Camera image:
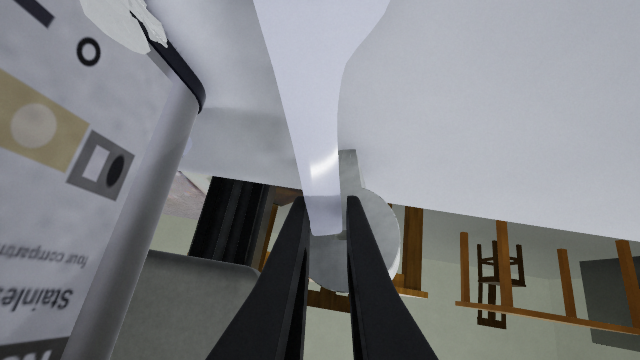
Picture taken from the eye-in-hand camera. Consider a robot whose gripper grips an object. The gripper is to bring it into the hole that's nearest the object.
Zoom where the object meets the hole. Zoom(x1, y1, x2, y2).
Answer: zoom(250, 170, 360, 280)
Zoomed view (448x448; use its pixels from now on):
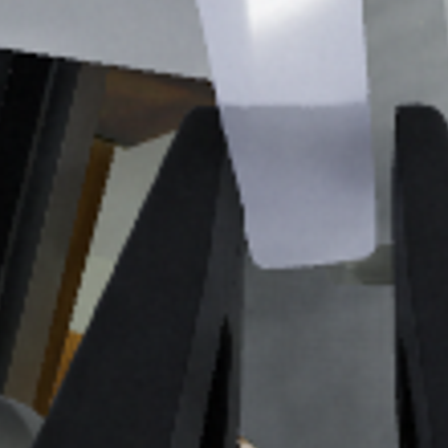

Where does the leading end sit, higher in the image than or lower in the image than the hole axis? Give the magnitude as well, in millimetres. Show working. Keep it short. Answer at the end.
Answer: Leading end at (313, 257), hole at (385, 265)
Gap along the axis ≈ 17.5 mm
Pushed straight in, it lands at (347, 290)
Its miss has a component of 23.6 px toward the bottom of the picture
Scale that way ≈ 8.7 px/mm
Offset = 23.6 / 8.7 = 2.7 mm
Answer: Lower, 2.7 mm

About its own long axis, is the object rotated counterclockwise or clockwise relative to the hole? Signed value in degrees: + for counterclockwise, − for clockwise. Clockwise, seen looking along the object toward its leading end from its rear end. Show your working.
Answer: Across its leading end, its midline runs from (265, 262) to (361, 252)
Matched to the hole, that would run from (265, 255) to (362, 260)
So it's rolled about 9° counterclockwise
Answer: 9

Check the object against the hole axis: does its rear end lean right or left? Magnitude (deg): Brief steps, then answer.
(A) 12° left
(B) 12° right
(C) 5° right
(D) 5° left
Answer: Leading end at (313, 257)
30 mm back along its center line: (308, 145)
If it were straight, that would be at (228, 175)
The difference has a component of 77.8 px right
At about 12.37 px/mm, that's 77.8 / 12.37 = 6.3 mm
Its rear end leans asin(6.3 / 30) = 12° that way, so its leading end points left
Answer: B

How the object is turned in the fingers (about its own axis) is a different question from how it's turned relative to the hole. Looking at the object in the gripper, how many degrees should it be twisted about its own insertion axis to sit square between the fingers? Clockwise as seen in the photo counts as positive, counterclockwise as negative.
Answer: 6°

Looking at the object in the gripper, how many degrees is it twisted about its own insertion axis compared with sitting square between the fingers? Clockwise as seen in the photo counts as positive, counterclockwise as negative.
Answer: -6°

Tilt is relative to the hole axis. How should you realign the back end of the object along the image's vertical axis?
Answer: Tilt it down

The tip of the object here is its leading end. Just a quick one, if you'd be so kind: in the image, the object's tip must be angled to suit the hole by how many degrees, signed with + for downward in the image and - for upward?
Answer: -4°

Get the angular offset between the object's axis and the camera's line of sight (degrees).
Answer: 17°

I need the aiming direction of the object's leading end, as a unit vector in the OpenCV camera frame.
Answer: [0.04, 0.46, 0.89]
